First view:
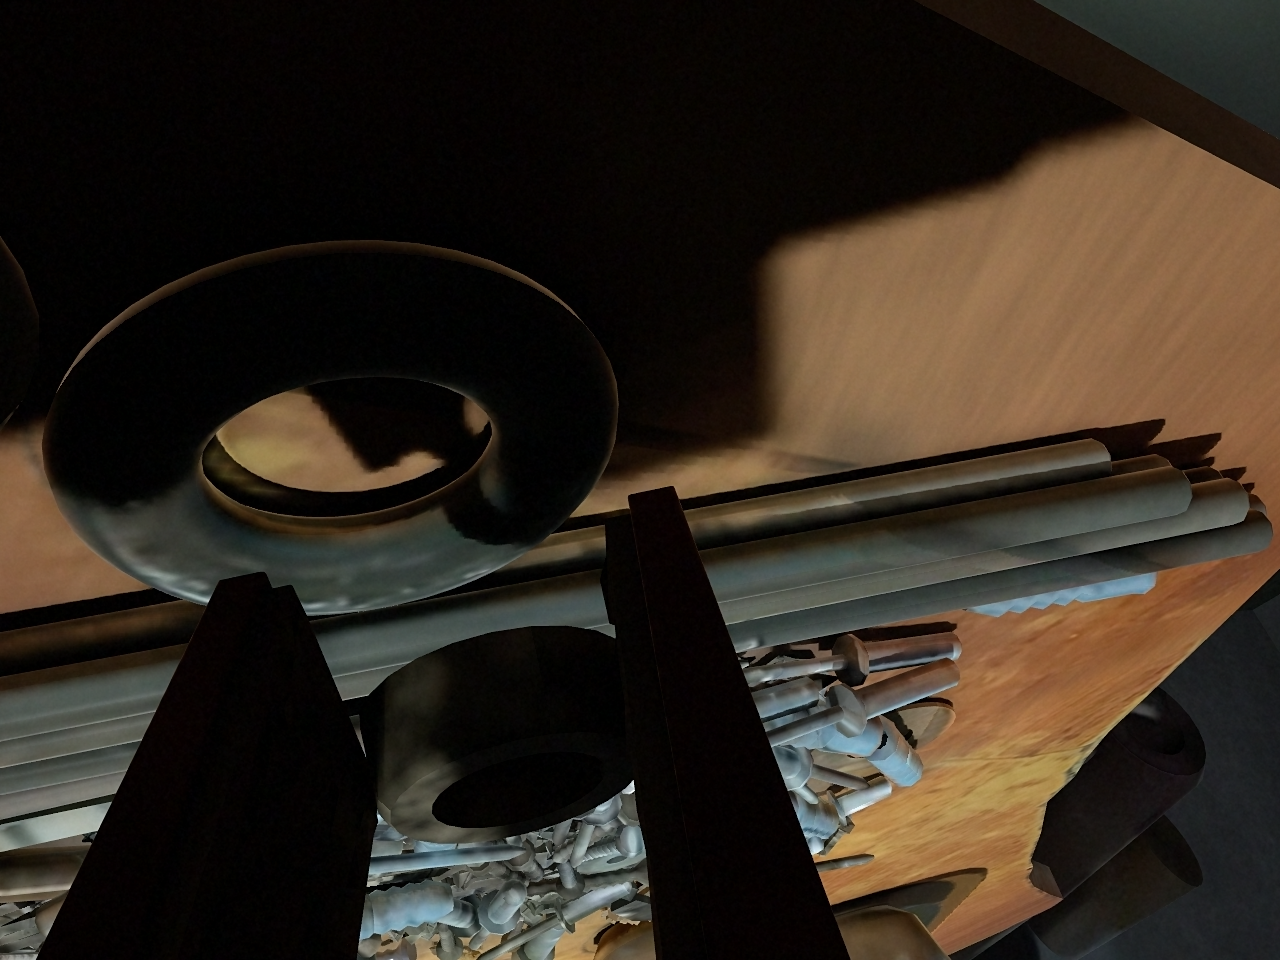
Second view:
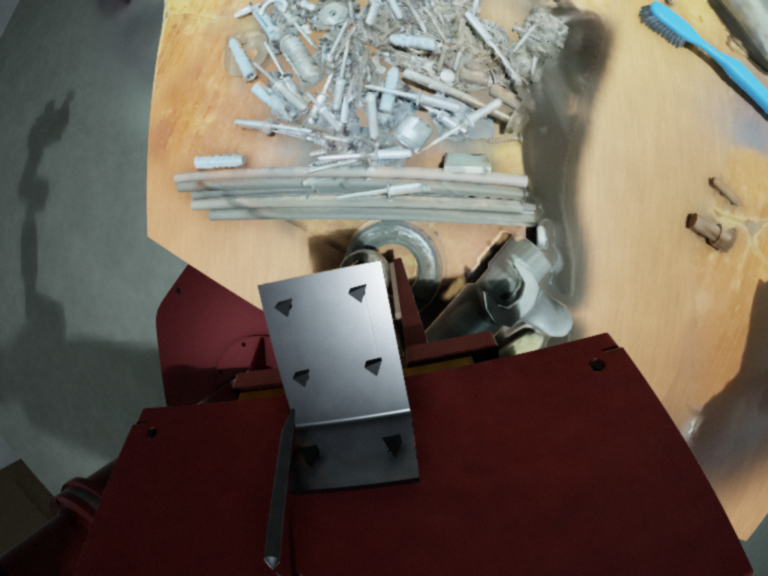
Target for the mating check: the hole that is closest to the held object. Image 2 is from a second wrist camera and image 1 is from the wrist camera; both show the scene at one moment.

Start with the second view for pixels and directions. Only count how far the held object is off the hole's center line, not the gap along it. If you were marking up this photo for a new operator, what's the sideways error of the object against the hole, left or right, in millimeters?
Left, 8.8 mm

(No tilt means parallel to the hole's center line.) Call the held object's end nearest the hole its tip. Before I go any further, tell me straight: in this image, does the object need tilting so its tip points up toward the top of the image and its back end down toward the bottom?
No

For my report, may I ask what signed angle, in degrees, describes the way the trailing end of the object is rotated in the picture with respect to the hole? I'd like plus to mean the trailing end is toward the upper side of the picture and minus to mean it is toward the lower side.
-2°
